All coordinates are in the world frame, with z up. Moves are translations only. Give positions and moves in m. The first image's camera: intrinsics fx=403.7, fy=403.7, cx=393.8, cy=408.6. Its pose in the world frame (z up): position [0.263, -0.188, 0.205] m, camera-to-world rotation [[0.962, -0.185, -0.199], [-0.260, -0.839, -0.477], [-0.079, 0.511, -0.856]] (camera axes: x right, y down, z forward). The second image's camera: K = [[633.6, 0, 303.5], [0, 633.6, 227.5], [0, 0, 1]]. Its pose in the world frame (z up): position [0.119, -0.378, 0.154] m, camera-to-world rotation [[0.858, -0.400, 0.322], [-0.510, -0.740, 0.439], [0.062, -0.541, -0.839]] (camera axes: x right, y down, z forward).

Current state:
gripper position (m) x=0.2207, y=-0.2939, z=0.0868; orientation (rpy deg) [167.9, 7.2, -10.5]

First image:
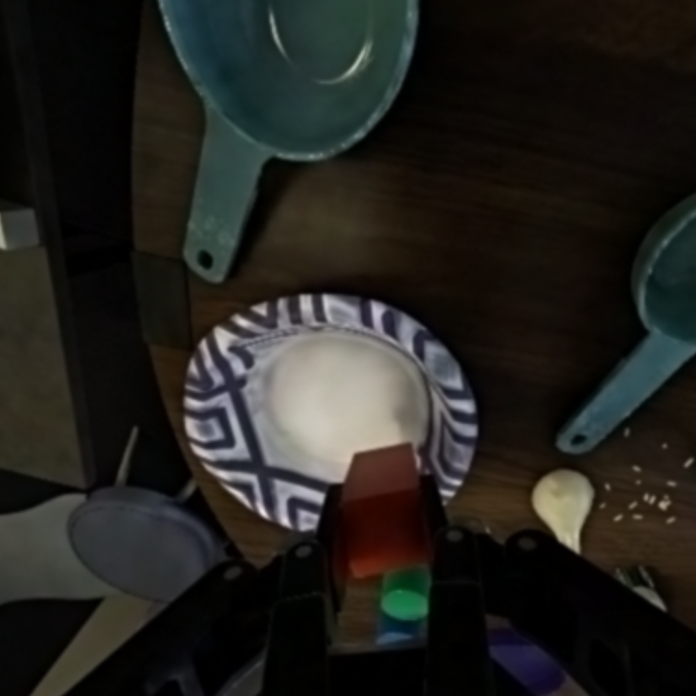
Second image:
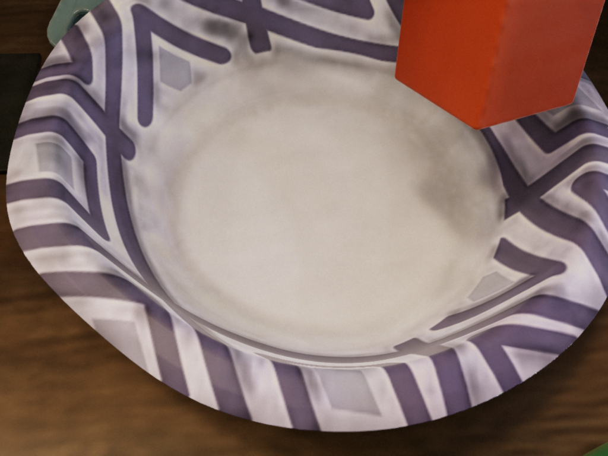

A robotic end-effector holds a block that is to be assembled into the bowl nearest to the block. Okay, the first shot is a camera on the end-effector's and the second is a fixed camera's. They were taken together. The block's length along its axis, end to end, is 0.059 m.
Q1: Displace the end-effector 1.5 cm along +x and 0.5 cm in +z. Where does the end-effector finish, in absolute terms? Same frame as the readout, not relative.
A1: x=0.2357, y=-0.2939, z=0.0918
